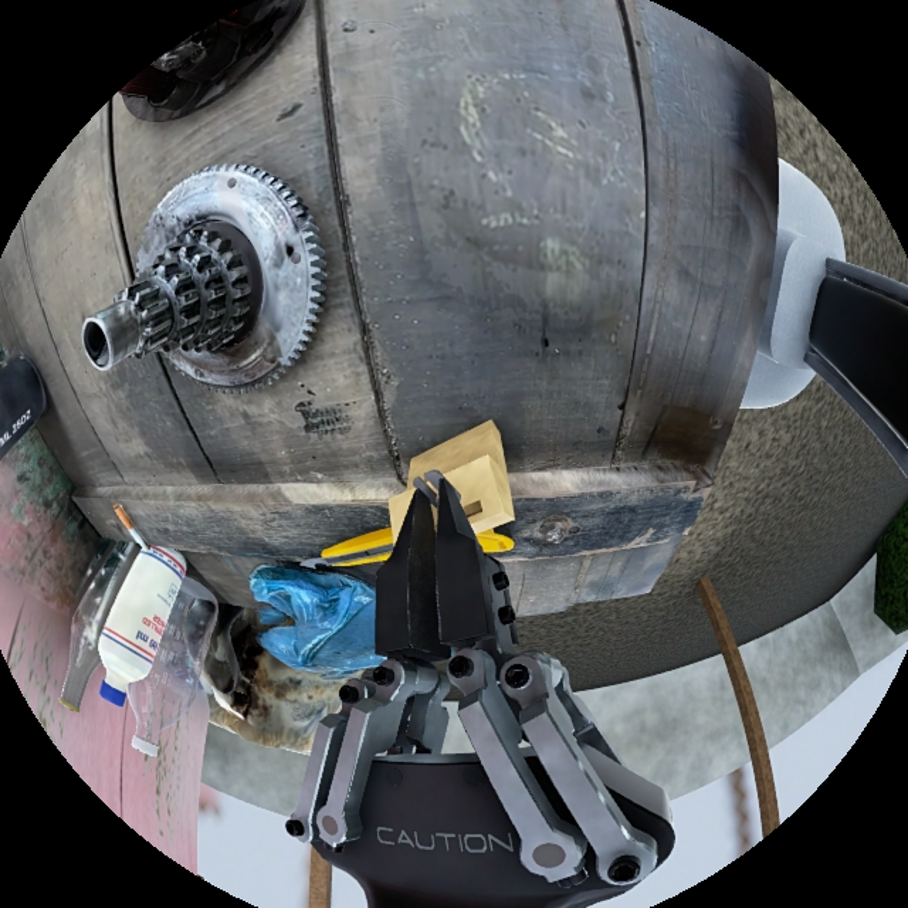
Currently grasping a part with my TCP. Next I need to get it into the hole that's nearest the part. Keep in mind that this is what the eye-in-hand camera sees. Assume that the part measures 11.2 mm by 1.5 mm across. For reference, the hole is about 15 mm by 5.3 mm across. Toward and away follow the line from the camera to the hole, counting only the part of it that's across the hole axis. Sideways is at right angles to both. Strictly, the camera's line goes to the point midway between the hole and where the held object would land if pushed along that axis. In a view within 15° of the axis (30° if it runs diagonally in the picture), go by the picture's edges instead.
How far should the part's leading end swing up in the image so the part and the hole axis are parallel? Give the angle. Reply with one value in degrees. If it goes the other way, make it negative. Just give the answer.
12
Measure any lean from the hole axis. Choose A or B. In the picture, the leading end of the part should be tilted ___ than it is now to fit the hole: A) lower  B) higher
B
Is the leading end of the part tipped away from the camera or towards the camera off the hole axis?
Towards
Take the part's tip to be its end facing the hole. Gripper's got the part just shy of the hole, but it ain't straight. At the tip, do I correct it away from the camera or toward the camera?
Away
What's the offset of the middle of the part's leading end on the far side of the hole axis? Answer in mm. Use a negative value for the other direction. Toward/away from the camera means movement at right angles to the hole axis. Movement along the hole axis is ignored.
0.5
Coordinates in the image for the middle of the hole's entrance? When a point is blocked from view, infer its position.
(465, 512)
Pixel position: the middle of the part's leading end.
(451, 504)
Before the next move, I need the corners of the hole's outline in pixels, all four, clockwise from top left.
(448, 512), (479, 499), (482, 511), (450, 524)
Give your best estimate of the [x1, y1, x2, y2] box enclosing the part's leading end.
[439, 497, 463, 510]
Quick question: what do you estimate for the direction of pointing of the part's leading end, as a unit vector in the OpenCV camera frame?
[0.51, 0.62, 0.59]
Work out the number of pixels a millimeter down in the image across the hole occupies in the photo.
2.4
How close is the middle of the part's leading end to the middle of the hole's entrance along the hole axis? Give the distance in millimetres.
11.3 mm
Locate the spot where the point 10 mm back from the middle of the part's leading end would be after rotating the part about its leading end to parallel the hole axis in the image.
(437, 497)
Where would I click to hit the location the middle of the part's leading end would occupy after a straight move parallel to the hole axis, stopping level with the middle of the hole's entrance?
(464, 511)
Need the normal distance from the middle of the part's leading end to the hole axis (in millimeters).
0.5
